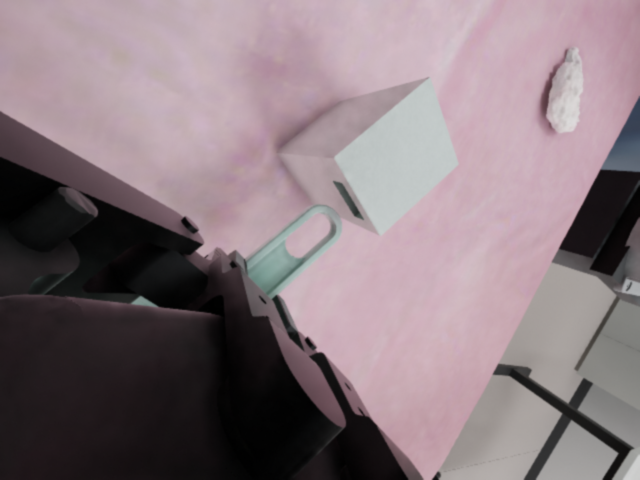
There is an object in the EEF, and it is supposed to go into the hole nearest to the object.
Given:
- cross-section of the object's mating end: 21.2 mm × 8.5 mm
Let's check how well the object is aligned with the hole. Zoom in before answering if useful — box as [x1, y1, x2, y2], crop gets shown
[210, 150, 390, 330]
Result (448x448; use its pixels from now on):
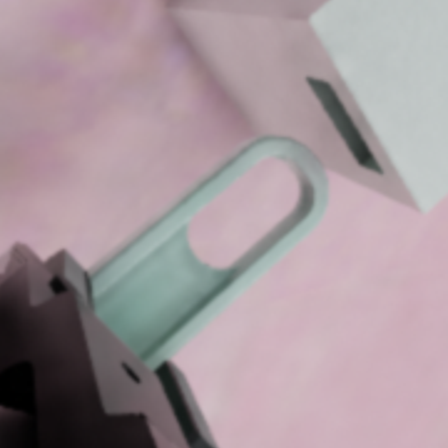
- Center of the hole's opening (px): (345,126)
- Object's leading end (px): (311,156)
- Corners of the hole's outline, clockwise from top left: (303,75), (328,82), (385,176), (359,165)
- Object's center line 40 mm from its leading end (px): (151,294)
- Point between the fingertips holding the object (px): (81,360)
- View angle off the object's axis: 77 degrees
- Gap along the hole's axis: 0.007 m
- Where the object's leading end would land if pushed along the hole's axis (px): (337,134)
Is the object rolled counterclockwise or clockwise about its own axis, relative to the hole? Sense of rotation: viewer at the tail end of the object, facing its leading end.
Counterclockwise
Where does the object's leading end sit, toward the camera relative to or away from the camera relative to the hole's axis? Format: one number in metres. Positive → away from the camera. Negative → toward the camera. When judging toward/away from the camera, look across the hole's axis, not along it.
0.007
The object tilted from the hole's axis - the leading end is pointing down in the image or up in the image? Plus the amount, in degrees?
0 degrees
